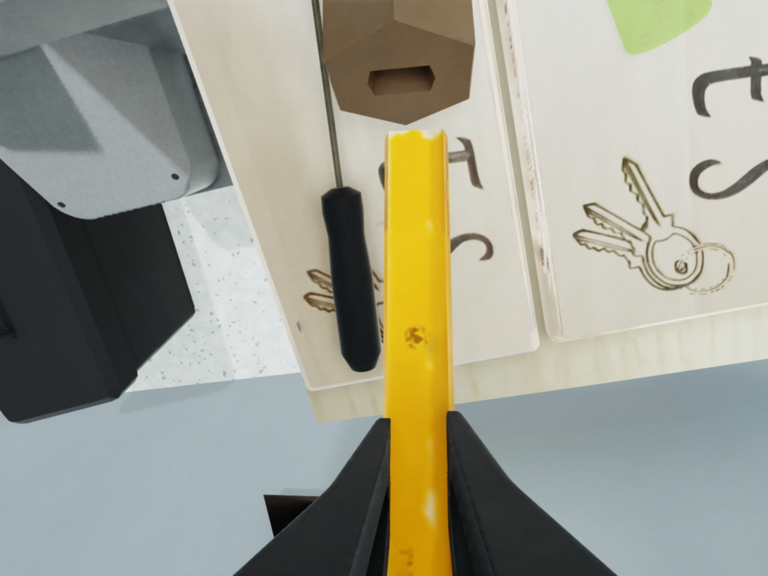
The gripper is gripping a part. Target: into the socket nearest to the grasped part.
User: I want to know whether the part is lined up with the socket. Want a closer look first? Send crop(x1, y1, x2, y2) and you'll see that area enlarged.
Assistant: crop(220, 20, 680, 480)
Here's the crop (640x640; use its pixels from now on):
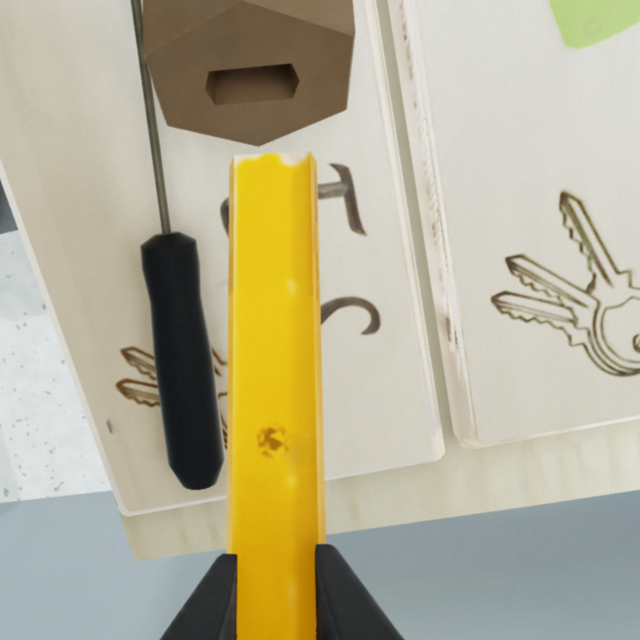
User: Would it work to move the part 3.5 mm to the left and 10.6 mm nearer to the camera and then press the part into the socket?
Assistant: No. That move goes the wrong way. Tilt the part's tail end 2.1° to the right, pivoting on its leading end. Move the part 3.5 mm to the left and 10.6 mm further from the camera. Then guide it straight in.
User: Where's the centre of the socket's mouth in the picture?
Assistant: (251,85)
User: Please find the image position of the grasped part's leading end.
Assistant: (272,164)
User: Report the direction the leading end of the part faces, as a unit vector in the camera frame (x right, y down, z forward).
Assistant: [0.01, -0.98, 0.21]
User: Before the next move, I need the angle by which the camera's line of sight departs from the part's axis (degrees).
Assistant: 60.3
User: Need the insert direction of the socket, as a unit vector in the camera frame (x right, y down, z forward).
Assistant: [-0.03, -0.97, 0.23]
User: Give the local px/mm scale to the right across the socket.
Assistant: 4.6
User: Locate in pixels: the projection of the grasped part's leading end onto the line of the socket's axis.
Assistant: (256,192)
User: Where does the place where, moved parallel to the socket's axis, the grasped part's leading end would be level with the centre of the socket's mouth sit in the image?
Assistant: (267,50)
